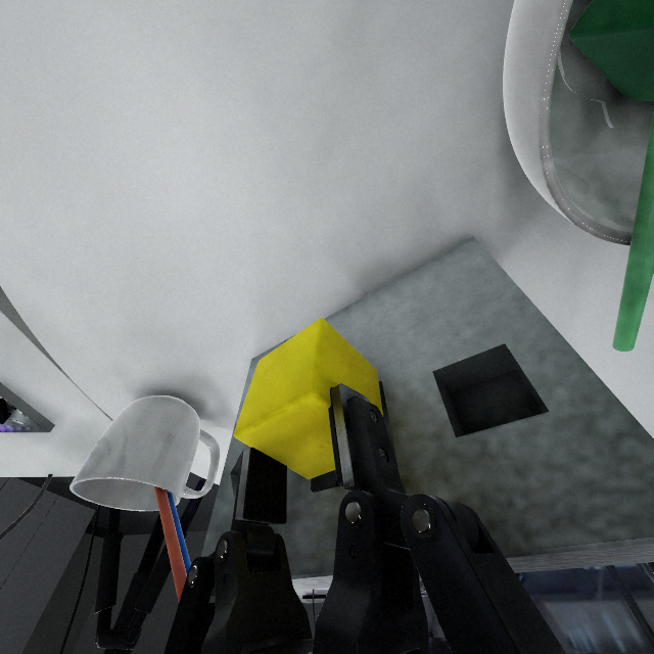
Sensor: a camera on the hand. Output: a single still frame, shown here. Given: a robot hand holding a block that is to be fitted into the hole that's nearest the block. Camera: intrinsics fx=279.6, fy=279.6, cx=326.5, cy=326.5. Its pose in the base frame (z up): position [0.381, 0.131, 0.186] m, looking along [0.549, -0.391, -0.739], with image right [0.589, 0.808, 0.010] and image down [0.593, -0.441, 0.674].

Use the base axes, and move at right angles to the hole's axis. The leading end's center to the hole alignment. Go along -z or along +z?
+z
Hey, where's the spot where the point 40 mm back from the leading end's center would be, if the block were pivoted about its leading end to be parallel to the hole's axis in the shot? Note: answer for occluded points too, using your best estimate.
(298, 387)
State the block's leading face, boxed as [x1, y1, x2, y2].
[308, 369, 389, 481]
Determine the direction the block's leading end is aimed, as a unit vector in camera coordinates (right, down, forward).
[0.66, 0.62, 0.43]
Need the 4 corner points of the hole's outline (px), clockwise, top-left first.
(313, 407), (381, 379), (398, 471), (310, 493)
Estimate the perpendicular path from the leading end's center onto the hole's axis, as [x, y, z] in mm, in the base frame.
[0.0, -2.8, 2.7]
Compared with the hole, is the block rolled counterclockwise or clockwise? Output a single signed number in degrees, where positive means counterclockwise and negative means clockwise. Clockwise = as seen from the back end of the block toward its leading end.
1.2
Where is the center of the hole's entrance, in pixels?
(348, 433)
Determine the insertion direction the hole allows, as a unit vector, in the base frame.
[1.00, 0.00, 0.00]
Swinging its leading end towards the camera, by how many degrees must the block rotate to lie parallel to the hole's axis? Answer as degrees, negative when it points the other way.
-8.0
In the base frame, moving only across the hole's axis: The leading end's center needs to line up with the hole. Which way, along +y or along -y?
-y
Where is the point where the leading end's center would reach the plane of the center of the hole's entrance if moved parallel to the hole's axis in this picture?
(352, 427)
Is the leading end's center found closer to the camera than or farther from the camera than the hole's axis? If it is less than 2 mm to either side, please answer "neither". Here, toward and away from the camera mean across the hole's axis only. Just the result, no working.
neither
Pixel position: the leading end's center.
(345, 422)
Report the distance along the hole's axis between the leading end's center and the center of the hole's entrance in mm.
6.8 mm
